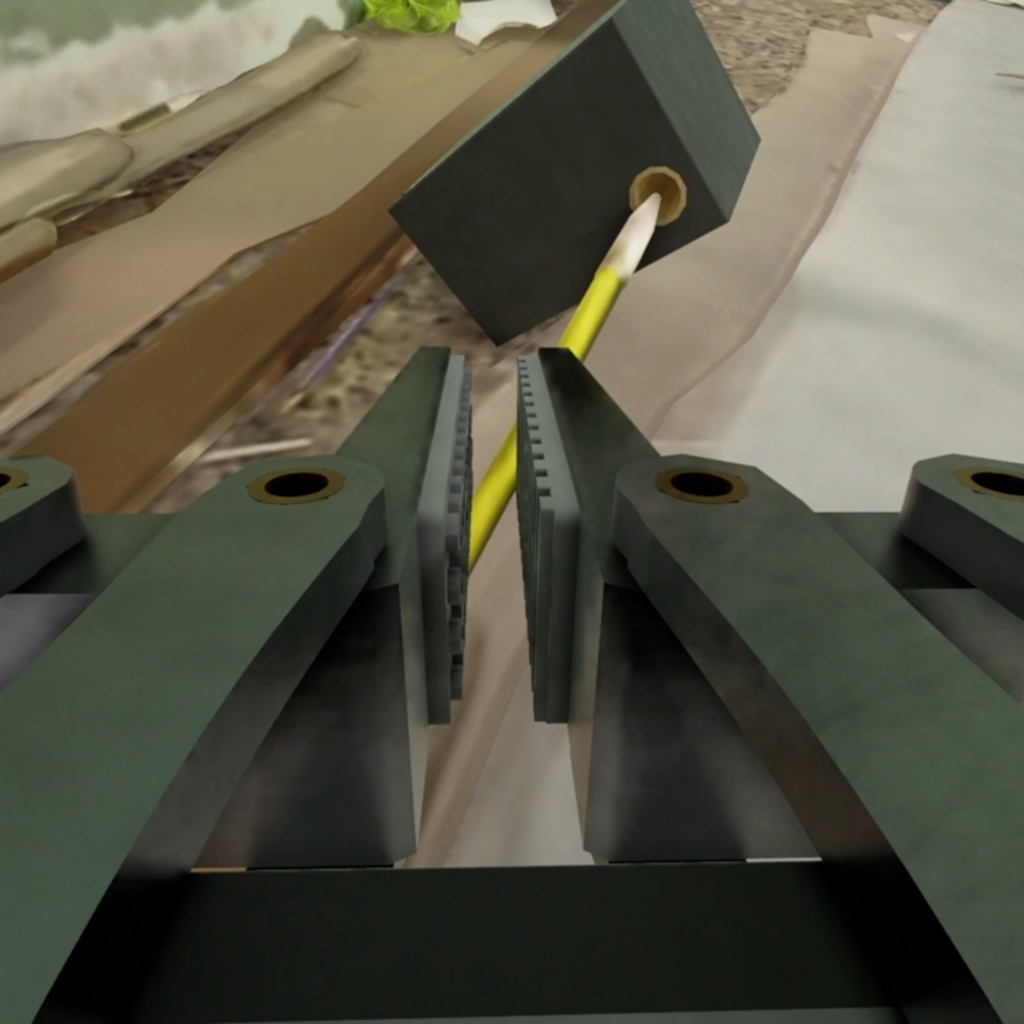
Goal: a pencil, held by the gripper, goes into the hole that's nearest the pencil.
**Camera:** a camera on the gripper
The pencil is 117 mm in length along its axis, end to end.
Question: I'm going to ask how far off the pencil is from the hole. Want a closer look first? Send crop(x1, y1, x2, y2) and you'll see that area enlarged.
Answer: crop(520, 120, 720, 320)
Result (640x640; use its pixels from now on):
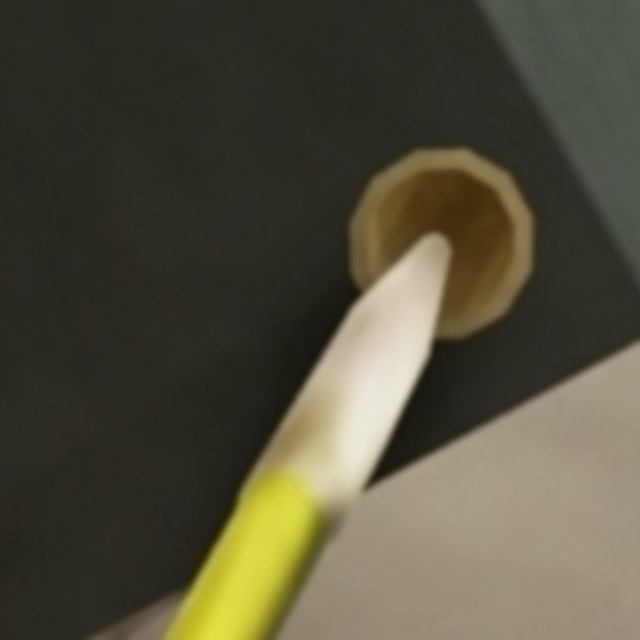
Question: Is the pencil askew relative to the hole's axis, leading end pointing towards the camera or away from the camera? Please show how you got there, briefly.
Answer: If it were straight, the pencil would be seen about 27° from end-on
It's seen about 42° from end-on
Its tail end leans 42 - 27 = 15° away from the camera, so its leading end points towards the camera
So: Towards
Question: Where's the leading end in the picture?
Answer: (436, 247)
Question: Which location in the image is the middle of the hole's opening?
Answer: (439, 246)
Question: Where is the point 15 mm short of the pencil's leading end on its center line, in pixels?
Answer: (344, 413)
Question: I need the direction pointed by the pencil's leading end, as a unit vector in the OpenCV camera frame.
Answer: [0.43, -0.82, 0.38]
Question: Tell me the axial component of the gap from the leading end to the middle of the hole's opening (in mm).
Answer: 0.8
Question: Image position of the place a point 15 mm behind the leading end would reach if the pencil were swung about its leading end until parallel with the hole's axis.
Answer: (373, 361)
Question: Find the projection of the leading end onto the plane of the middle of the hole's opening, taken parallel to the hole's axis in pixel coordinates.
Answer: (439, 242)
